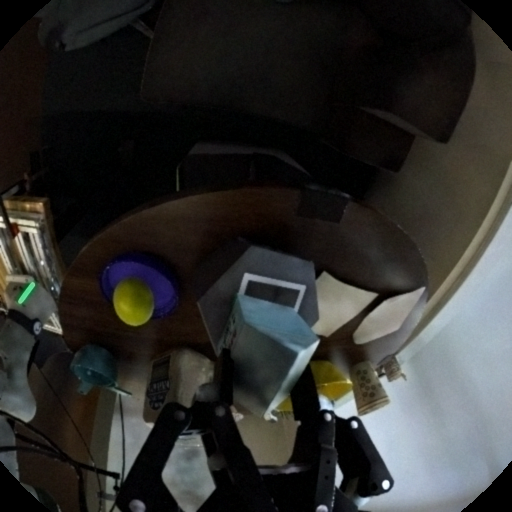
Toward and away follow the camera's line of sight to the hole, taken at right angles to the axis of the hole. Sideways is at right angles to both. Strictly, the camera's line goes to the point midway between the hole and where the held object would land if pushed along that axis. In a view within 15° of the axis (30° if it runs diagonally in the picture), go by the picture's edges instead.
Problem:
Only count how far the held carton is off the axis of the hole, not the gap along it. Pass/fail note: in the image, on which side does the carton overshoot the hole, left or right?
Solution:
Left

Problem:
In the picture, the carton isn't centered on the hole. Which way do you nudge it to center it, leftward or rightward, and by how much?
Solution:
Rightward, 15 mm

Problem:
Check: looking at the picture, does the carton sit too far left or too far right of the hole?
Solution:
Too far left

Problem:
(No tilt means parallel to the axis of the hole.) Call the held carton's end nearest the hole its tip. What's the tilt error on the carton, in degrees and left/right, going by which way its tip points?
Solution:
8° right

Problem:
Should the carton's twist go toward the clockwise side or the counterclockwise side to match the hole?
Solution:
counterclockwise

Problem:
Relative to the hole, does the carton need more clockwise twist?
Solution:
No.

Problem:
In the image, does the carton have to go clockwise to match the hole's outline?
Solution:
No.

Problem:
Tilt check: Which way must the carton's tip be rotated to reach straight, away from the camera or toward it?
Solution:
The tip must be rotated 8° toward the camera.

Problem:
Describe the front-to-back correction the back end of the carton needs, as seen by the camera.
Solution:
Leaning away from the camera

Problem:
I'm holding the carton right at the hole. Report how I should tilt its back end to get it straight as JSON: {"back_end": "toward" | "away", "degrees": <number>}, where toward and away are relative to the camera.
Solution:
{"back_end": "away", "degrees": 8}
